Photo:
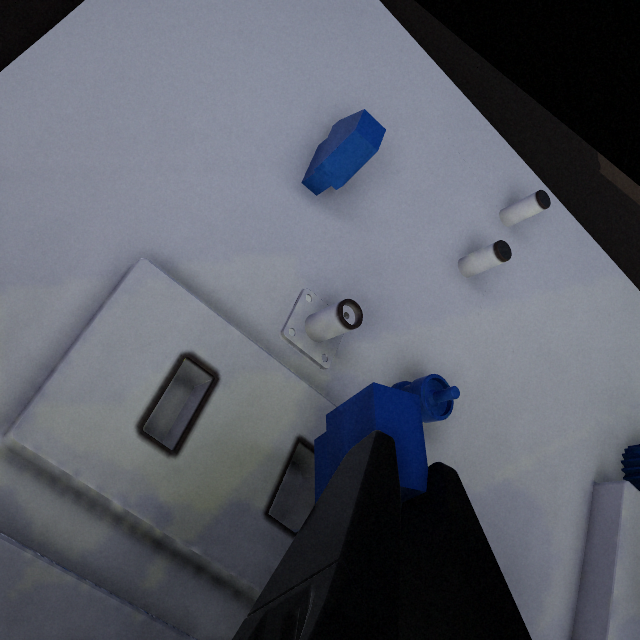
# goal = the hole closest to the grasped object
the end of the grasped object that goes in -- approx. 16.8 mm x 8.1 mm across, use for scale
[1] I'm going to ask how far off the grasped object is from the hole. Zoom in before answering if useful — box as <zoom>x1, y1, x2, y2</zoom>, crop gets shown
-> <zoom>170, 320, 440, 590</zoom>
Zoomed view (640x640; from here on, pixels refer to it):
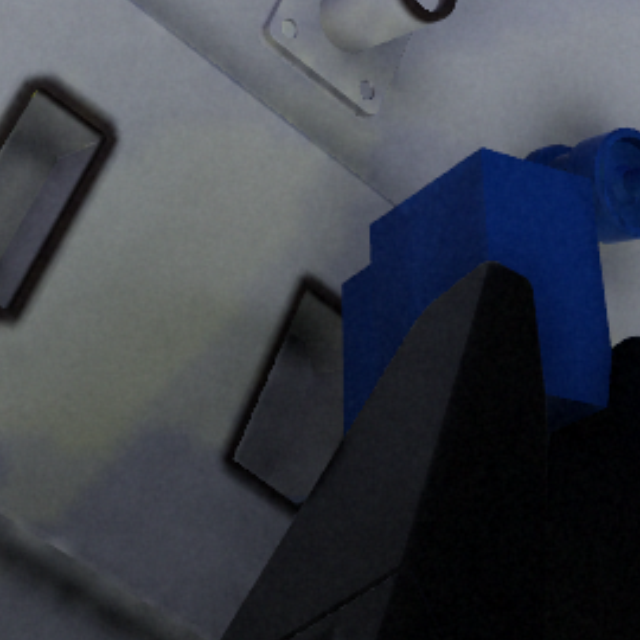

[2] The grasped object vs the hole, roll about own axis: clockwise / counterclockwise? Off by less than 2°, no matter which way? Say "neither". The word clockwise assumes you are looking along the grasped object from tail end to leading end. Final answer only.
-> Counterclockwise

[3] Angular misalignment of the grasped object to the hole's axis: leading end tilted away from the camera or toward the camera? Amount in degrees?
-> Away, 1°

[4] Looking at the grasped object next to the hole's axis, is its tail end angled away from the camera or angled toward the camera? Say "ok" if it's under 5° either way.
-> ok

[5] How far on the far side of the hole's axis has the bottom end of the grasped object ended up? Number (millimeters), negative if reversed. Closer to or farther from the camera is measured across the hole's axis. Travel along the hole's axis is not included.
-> -2

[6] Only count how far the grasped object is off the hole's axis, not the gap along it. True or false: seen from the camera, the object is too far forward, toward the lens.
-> True

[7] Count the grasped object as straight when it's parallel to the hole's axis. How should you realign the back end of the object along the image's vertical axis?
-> Tilt it down

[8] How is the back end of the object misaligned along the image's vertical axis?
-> Tilted up
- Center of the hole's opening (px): (313, 399)
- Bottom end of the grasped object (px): (377, 373)
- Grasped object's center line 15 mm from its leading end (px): (470, 320)
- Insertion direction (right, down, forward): [-0.59, 0.28, 0.76]
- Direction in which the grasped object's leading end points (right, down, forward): [-0.53, 0.48, 0.70]
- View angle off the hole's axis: 35°
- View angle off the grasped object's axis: 38°
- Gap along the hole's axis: 14 mm
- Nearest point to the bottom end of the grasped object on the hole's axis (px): (396, 386)
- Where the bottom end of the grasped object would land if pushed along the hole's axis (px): (295, 386)
